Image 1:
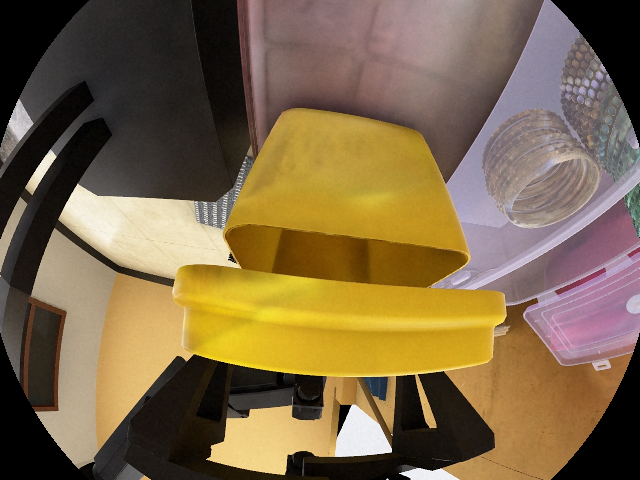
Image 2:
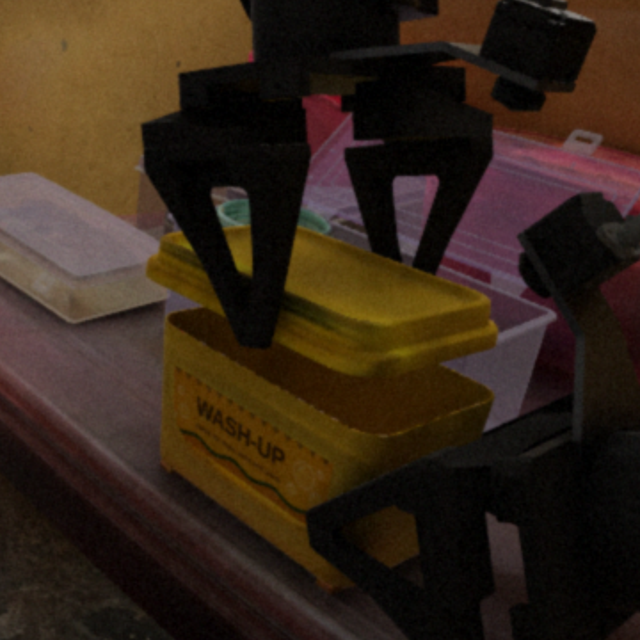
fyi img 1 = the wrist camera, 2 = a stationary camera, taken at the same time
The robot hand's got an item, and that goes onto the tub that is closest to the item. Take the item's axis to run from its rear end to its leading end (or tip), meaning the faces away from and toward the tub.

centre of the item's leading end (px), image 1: (325, 328)
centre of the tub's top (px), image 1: (330, 294)
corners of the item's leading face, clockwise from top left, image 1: (152, 247), (524, 288), (370, 342), (250, 331)
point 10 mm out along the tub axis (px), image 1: (329, 313)
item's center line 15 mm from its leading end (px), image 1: (323, 360)
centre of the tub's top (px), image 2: (324, 354)
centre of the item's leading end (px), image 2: (313, 306)
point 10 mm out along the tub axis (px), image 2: (328, 332)
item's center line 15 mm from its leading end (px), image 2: (318, 271)
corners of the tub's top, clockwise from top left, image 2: (149, 315), (289, 291), (509, 396), (374, 444)
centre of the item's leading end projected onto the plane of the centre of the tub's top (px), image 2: (306, 348)
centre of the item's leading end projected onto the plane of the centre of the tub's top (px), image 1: (328, 289)
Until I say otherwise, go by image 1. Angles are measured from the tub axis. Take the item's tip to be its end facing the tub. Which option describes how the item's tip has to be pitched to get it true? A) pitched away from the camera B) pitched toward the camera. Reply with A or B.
B
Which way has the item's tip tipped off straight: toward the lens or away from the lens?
Away from the lens, by 2°.
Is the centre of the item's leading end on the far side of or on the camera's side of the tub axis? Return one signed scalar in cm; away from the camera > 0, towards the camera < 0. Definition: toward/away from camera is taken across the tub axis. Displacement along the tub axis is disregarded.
-0.83
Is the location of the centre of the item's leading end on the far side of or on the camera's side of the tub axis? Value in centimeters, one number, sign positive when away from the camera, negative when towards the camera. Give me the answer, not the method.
-0.83
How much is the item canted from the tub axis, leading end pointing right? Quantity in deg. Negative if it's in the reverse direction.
0
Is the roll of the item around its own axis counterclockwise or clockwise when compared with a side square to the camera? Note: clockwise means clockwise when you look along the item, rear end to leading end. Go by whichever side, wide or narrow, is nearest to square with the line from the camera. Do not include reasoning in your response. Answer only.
clockwise
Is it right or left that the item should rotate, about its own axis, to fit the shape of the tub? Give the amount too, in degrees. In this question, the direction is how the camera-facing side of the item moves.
left, 1°
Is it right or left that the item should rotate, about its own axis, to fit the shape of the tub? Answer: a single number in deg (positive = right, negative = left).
-1
